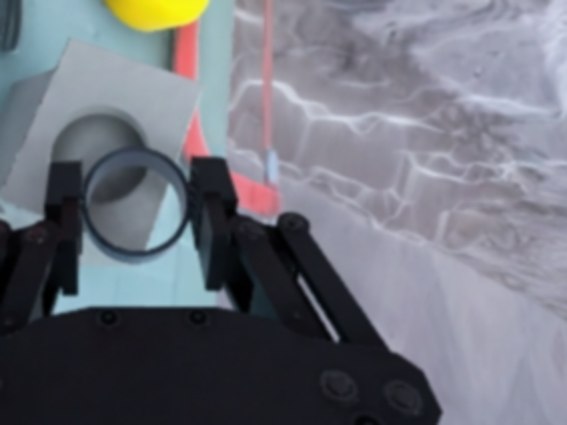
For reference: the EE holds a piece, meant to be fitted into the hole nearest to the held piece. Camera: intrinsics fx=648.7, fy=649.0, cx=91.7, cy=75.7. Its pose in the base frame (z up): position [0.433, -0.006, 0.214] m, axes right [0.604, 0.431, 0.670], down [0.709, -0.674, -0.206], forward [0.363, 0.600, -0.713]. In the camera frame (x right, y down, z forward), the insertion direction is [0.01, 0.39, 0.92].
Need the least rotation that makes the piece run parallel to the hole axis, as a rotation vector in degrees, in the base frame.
[0, 1, 0]
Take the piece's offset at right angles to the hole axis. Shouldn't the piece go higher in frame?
Yes
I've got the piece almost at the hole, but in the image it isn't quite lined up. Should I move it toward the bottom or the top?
top
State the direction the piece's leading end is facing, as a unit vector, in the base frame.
[0.62, 0.30, -0.72]
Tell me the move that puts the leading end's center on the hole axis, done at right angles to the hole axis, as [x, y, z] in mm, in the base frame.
[-16.5, 13.3, -8.5]
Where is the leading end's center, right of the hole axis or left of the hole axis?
Right
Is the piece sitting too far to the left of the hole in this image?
No
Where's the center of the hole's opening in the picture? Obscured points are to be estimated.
(99,152)
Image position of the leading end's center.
(134,210)
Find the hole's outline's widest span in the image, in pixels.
102
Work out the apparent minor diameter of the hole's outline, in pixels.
98
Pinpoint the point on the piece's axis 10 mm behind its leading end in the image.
(135,203)
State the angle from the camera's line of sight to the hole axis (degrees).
16
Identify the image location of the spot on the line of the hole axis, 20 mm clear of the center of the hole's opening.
(98,133)
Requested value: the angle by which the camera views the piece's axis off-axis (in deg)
12
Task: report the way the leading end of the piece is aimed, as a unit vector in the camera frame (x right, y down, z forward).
[0.02, 0.39, 0.92]
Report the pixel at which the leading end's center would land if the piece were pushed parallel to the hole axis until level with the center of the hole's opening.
(132,218)
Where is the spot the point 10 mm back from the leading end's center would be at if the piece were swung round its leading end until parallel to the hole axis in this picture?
(135,203)
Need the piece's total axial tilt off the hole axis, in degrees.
1
